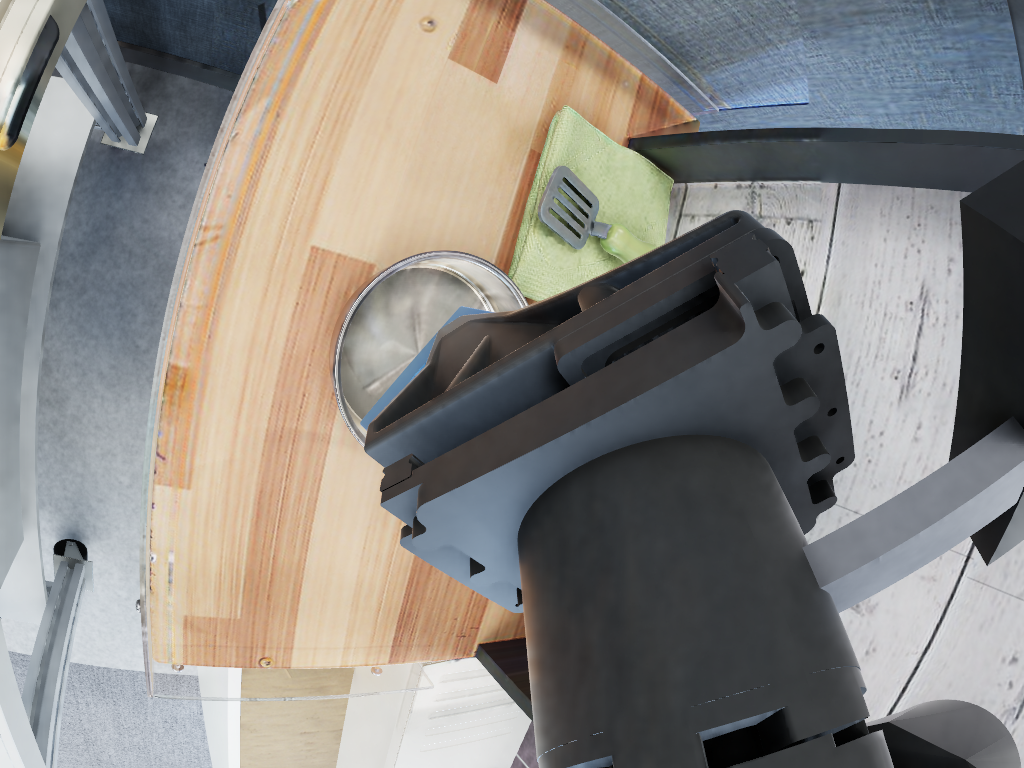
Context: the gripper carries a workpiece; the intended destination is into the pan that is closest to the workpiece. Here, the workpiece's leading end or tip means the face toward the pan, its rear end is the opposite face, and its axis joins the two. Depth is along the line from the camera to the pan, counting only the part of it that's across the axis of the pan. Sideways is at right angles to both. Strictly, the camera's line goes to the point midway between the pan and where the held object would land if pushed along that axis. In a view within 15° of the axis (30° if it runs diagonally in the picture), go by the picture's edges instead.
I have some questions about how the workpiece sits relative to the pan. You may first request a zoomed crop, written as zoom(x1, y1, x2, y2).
zoom(110, 160, 580, 630)
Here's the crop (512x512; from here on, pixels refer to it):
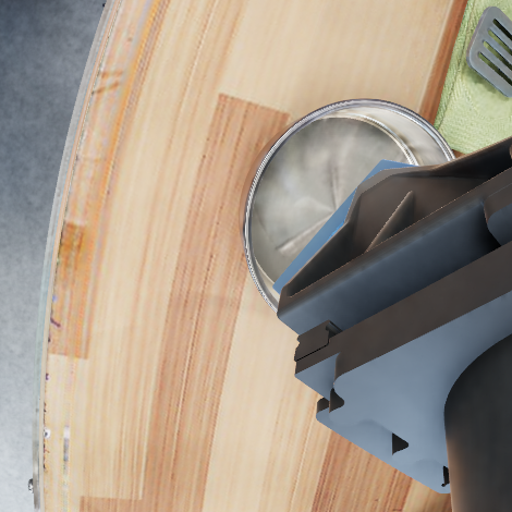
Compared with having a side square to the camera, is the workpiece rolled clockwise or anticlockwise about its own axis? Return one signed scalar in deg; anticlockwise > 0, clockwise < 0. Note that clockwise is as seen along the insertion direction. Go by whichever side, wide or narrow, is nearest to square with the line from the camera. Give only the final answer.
-15
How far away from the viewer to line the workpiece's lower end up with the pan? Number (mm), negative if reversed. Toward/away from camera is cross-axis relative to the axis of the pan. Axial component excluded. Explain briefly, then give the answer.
Leading end at (353, 246), pan at (366, 224)
Gap along the axis ≈ 17.5 mm
Pushed straight in, it lands at (334, 236)
Its miss has a component of 22.7 px toward the viewer
Scale that way ≈ 2.27 px/mm
Offset = 22.7 / 2.27 = 10.0 mm
Answer: 10.0
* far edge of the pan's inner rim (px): (450, 266)
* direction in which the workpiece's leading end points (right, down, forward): [-0.56, -0.22, 0.80]
